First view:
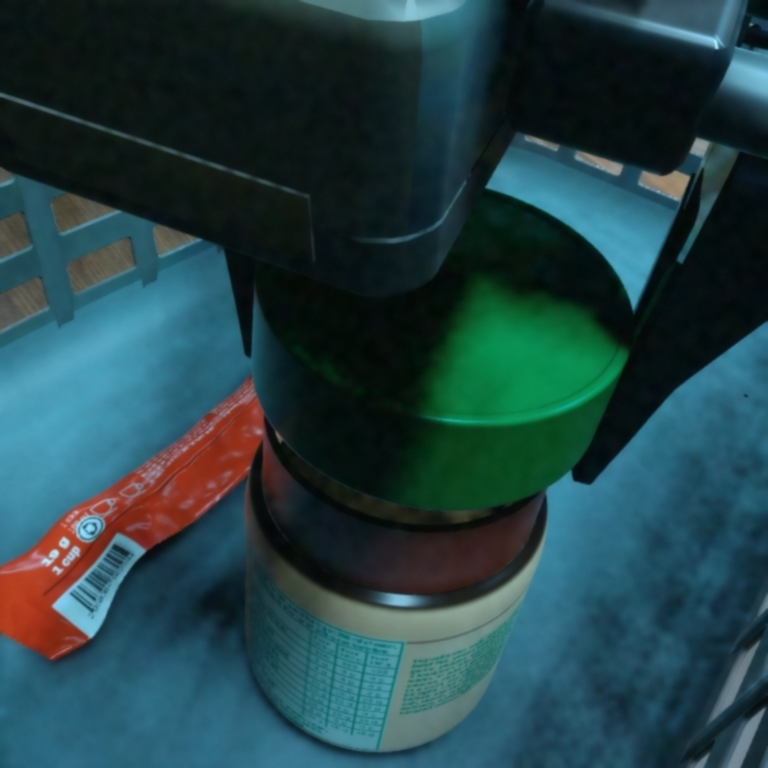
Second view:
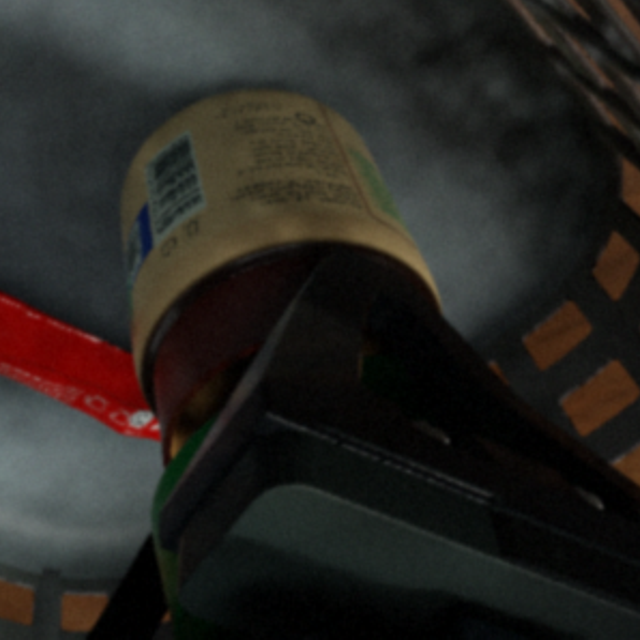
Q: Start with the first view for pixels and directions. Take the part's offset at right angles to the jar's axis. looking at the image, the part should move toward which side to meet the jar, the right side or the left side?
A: the left side
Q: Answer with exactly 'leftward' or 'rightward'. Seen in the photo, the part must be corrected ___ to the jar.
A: leftward
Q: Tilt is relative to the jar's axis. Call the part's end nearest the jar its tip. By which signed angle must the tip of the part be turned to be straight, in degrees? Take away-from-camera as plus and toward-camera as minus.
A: -4°
